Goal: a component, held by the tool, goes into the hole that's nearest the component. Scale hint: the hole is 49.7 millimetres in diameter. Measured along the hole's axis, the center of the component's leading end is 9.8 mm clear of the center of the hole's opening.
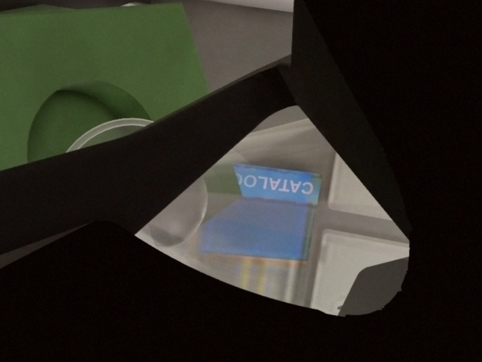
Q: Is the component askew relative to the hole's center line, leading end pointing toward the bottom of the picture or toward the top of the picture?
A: Up
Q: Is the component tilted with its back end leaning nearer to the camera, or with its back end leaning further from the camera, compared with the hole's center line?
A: Nearer
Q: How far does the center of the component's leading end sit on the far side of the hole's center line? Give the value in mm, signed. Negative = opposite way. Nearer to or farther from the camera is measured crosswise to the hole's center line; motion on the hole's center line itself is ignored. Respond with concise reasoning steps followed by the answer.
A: Leading end at (132, 194), hole at (103, 155)
Gap along the axis ≈ 9.8 mm
Pushed straight in, it lands at (112, 197)
Its miss has a component of 1.9 px further from the camera
Scale that way ≈ 2.64 px/mm
Offset = 1.9 / 2.64 = 0.7 mm
So: 0.7
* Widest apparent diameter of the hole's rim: 156 px
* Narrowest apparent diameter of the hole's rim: 133 px
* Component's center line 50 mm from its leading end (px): (205, 208)
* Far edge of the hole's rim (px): (161, 148)
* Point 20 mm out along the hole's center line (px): (145, 146)
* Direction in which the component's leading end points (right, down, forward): [-0.58, 0.06, 0.81]
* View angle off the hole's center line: 37°
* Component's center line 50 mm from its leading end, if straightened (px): (263, 176)
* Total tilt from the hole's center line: 22°
